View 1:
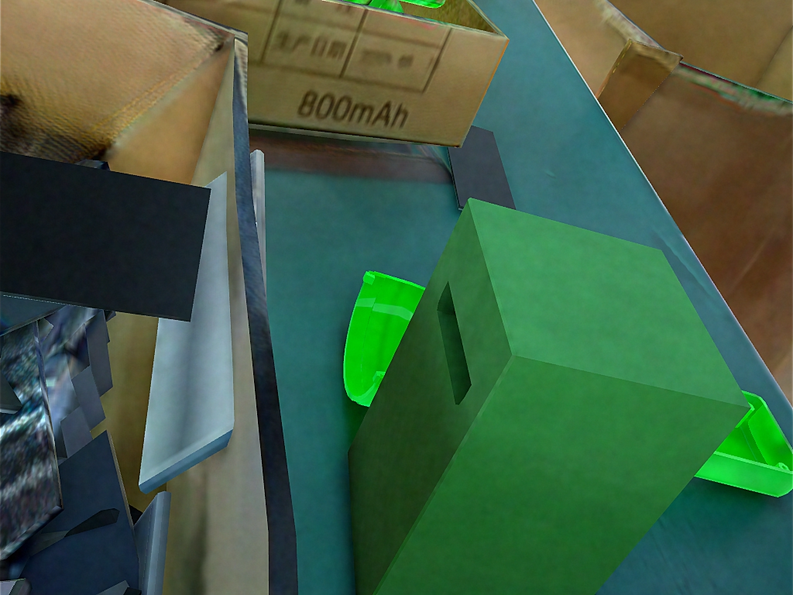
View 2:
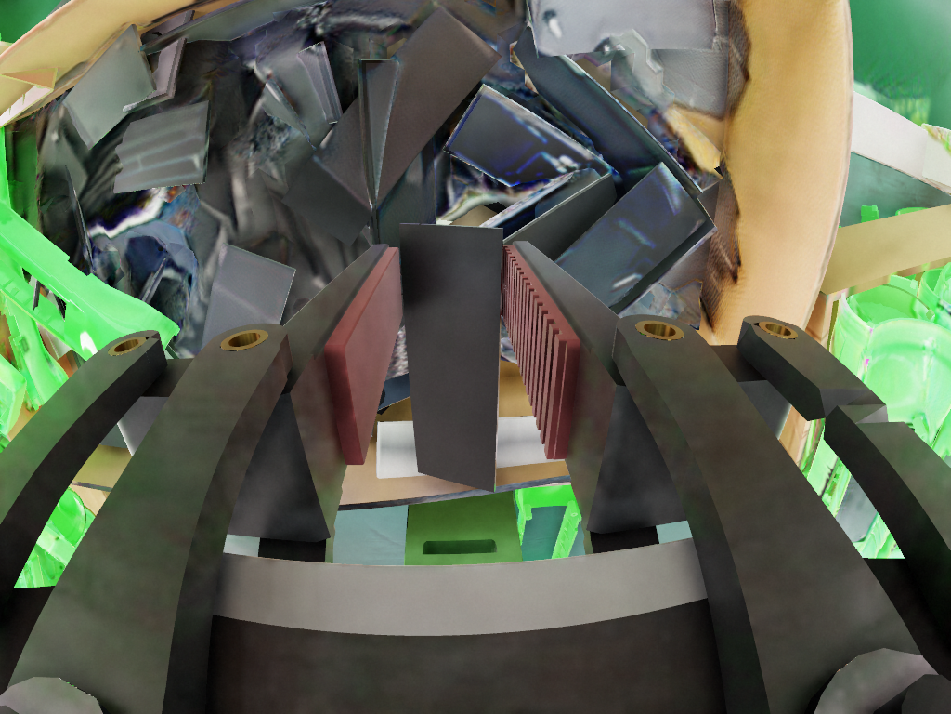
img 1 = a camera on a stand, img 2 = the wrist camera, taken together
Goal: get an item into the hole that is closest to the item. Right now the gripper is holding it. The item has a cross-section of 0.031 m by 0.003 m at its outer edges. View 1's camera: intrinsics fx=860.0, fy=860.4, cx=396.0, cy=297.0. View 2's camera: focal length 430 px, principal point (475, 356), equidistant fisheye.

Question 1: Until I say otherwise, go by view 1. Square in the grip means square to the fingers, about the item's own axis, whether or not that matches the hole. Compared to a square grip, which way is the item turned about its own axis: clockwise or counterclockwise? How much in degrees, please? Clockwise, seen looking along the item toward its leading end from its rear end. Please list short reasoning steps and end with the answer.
Across its leading end, its midline runs from (190, 322) to (210, 192)
Square in the fingers, that would run from (193, 301) to (207, 213)
So it's rolled about 24° clockwise
=> Clockwise, 24°
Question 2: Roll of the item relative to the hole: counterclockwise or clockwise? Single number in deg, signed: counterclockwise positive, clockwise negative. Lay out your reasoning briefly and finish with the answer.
Across its leading end, its midline runs from (190, 322) to (210, 192)
Matched to the hole, that would run from (193, 302) to (207, 213)
So it's rolled about 23° clockwise
=> -23
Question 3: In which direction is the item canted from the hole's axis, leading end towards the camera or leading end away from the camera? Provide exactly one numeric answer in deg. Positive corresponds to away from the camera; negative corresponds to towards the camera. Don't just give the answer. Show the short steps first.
Leading end at (200, 254)
30 mm back along its center line: (45, 229)
If it were straight, that would be at (46, 218)
The difference has a component of 1.0 px away from the camera
At about 0.63 px/mm, that's 1.0 / 0.63 = 1.6 mm
Its rear end leans asin(1.6 / 30) = 3° that way, so its leading end points towards the camera
=> -3
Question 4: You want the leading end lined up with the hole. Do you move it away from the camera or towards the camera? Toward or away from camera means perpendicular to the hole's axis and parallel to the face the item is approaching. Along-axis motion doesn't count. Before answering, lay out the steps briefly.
View 1: leading end at (200, 254), hole at (452, 341)
View 2: leading end at (456, 480), hole at (459, 547)
Let g be the gap along the axis, d the offset away from view 1's camera, and s the offset downward in view 1
s ≈ -6.3 mm
In view 1 it looks 53.5 mm out along the axis: 0.94 g + 0.35 d + 0.01 s = 53.5
In view 2 it looks -0.2 mm across the axis (right is positive): 0.81 d - 0.59 s = -0.2
Solving: g = 58.8 mm, d = -4.8 mm
=> Away
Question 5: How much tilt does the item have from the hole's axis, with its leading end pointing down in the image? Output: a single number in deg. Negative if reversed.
-4
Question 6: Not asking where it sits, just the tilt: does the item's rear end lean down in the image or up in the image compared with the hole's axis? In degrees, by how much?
Down, 4°
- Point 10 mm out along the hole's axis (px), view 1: (411, 332)
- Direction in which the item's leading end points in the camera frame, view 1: [0.96, 0.15, 0.23]
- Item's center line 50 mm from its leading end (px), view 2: (452, 362)
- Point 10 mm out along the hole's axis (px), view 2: (459, 535)
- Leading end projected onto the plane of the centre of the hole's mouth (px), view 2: (459, 560)
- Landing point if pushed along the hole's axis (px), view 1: (465, 316)
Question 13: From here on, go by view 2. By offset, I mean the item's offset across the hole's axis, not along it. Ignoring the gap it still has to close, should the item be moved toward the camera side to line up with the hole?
No
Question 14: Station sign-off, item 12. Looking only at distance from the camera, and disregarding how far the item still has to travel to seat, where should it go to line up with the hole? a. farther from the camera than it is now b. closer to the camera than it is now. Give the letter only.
a
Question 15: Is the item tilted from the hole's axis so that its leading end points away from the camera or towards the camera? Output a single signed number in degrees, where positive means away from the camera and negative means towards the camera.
-5
